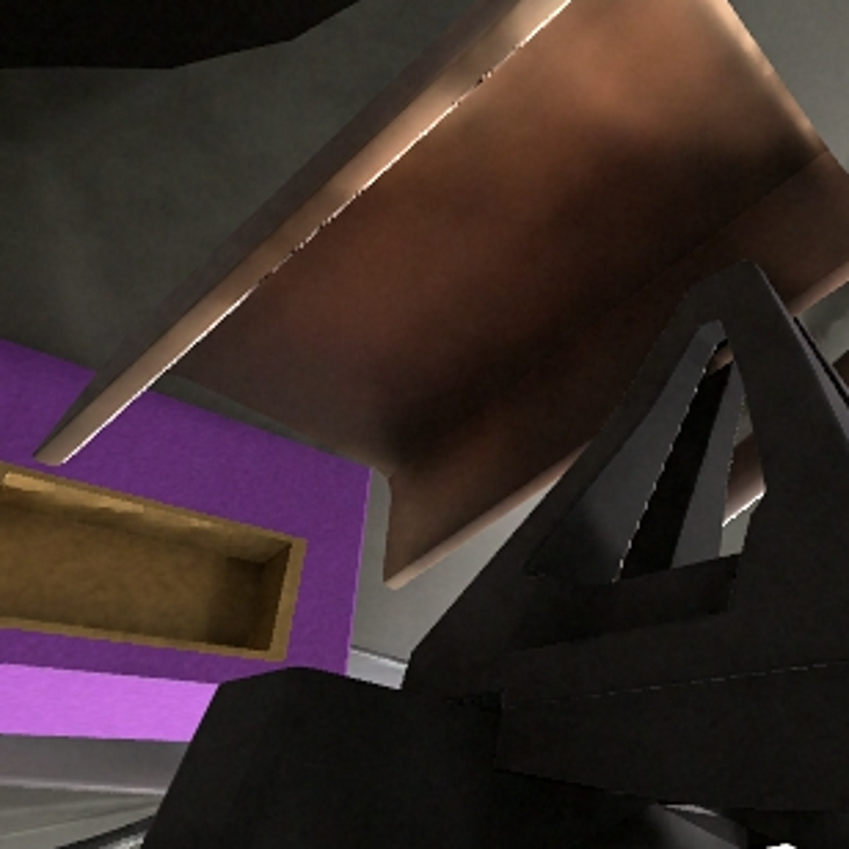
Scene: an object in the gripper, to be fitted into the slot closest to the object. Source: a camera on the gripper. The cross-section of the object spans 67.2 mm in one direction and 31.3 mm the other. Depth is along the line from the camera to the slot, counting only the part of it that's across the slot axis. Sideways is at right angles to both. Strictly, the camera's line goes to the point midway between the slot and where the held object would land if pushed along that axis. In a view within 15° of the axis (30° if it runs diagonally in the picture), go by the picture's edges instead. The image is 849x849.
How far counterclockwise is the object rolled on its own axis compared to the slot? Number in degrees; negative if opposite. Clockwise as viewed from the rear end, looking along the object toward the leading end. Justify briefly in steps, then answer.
Across its leading end, its midline runs from (85, 387) to (409, 527)
Matched to the slot, that would run from (74, 403) to (411, 513)
So it's rolled about 6° clockwise
Answer: -6

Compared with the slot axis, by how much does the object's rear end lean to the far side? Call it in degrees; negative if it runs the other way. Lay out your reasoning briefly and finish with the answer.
Leading end at (270, 467)
50 mm back along its center line: (439, 331)
If it were straight, that would be at (437, 326)
The difference has a component of 1.7 px to the near side
At about 3.03 px/mm, that's 1.7 / 3.03 = 0.6 mm
Its rear end leans asin(0.6 / 50) = 1° that way, so its leading end points to the far side
Answer: -1

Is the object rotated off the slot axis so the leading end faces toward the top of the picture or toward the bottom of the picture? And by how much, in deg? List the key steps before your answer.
Leading end at (270, 467)
50 mm back along its center line: (439, 331)
If it were straight, that would be at (437, 326)
The difference has a component of 5.9 px toward the bottom of the picture
At about 5.49 px/mm, that's 5.9 / 5.49 = 1.1 mm
Its rear end leans asin(1.1 / 50) = 1° that way, so its leading end points toward the top of the picture
Answer: 1 deg up

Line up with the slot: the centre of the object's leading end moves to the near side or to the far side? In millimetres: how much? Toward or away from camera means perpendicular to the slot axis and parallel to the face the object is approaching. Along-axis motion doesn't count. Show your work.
Leading end at (270, 467), slot at (147, 567)
Gap along the axis ≈ 67.8 mm
Pushed straight in, it lands at (86, 624)
Its miss has a component of 83.4 px to the near side
Scale that way ≈ 4.88 px/mm
Offset = 83.4 / 4.88 = 17.1 mm
Answer: 17.1 mm to the far side
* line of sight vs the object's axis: 42 deg
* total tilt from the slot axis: 1 deg
